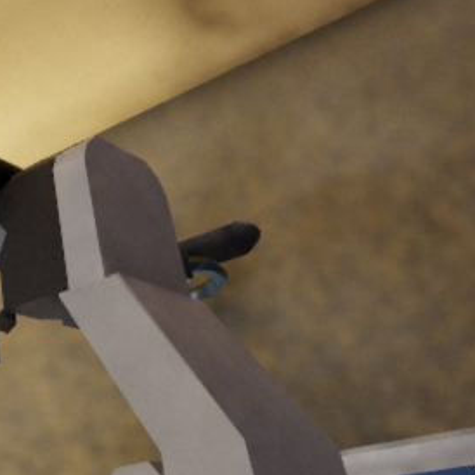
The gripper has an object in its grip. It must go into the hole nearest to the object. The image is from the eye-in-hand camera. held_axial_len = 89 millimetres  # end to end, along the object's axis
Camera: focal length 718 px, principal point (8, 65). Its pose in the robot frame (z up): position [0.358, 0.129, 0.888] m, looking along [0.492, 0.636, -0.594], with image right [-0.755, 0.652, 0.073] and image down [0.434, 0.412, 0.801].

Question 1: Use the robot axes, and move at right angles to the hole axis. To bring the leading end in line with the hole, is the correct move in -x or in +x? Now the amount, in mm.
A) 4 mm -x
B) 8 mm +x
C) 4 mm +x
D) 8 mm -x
A
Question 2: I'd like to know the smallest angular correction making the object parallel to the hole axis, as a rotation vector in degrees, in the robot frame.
[2, 0, 0]
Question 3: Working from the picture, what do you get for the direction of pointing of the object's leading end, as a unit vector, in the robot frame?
[0.00, 1.00, -0.03]
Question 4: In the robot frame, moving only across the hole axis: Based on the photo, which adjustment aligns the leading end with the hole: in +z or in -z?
-z
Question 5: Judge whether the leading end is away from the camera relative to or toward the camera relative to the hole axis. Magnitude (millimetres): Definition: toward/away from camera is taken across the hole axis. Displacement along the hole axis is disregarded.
Toward, 3 mm
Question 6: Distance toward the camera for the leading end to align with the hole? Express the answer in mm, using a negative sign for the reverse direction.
-3
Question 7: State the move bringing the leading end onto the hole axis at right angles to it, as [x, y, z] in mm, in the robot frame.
[-3.8, 0.0, -9.1]
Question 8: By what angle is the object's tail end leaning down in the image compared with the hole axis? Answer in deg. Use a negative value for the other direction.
1.0
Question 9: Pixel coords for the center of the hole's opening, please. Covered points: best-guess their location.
(210, 248)
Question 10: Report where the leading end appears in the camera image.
(199, 295)
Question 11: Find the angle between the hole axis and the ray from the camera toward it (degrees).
30.2°
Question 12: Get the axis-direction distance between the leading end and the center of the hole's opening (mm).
2 mm
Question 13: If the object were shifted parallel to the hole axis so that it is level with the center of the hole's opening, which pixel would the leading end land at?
(204, 297)
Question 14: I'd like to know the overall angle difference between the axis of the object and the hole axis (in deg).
1.5°
